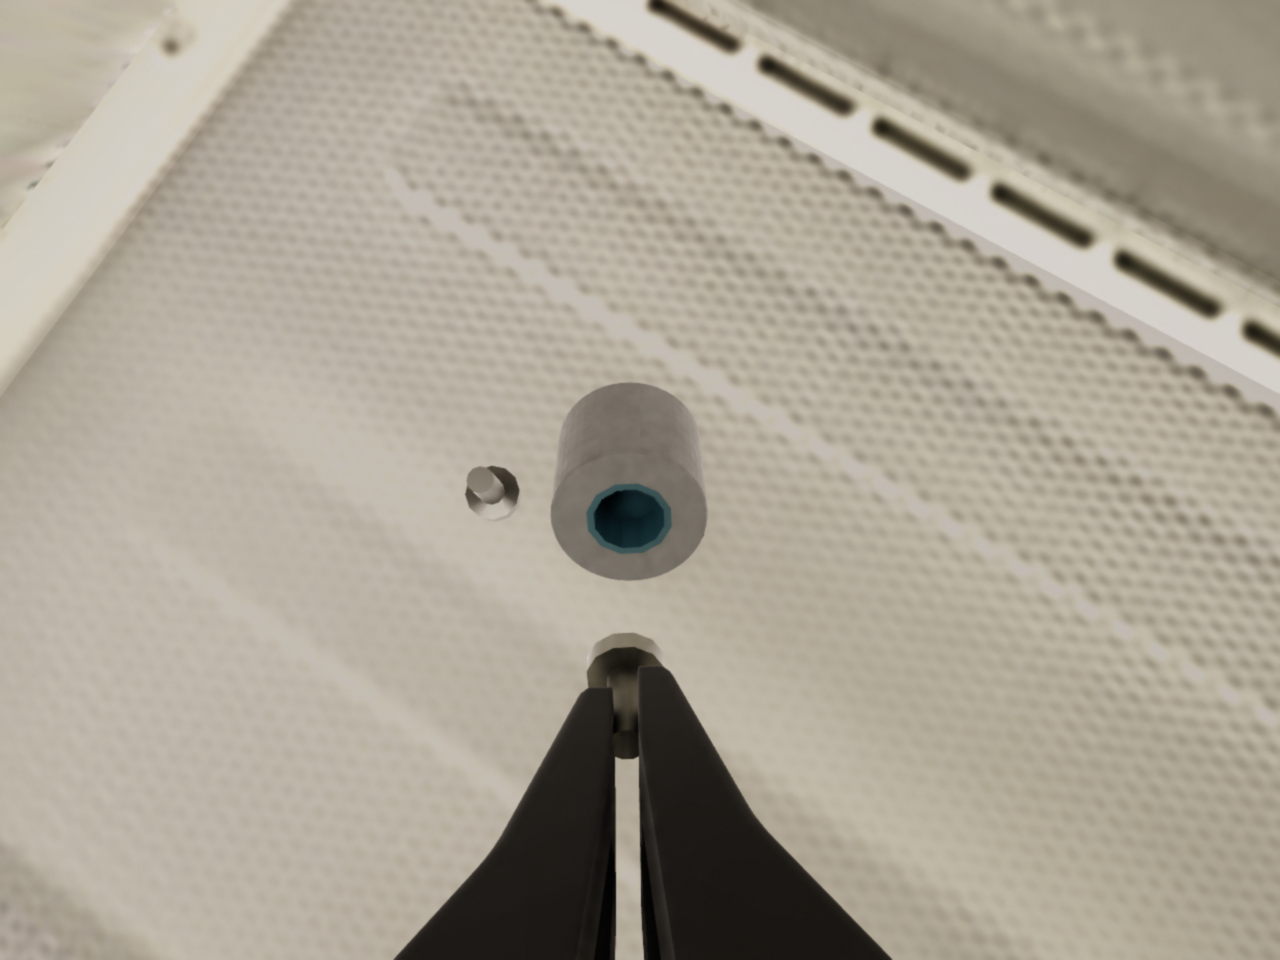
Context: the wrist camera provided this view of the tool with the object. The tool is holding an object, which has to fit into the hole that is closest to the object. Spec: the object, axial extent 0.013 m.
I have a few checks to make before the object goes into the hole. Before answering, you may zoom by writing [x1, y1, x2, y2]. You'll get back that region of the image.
[390, 440, 790, 840]
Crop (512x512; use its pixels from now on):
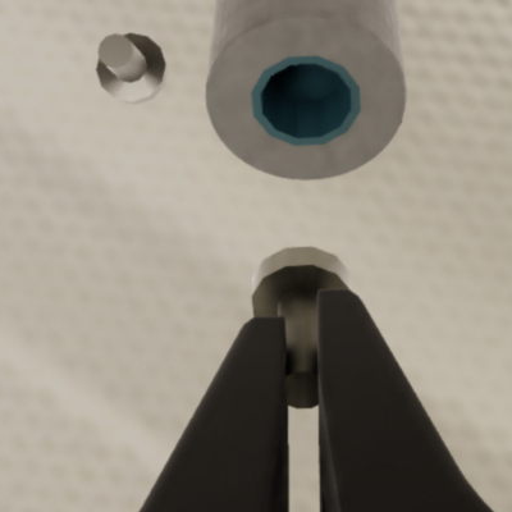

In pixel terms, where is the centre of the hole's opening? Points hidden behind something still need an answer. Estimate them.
(306, 101)

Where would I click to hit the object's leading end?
(301, 284)

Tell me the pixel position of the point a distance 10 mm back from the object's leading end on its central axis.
(302, 364)

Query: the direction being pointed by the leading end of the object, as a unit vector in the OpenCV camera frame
[-0.02, -0.52, 0.85]

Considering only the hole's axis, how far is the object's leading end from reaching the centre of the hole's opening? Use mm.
32.9 mm

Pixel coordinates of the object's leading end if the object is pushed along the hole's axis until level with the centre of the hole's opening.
(303, 83)

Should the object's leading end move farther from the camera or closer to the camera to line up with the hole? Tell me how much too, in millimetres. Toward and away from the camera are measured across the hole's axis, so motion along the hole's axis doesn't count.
2.4 mm farther

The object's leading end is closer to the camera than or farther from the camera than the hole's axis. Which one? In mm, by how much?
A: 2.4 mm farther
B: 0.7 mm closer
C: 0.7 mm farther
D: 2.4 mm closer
D

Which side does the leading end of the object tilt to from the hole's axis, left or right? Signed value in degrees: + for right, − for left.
-1

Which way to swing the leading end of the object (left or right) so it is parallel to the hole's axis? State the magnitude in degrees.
1° right

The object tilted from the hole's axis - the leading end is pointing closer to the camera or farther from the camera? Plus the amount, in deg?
1° farther

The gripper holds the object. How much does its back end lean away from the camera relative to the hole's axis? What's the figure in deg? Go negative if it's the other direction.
-1
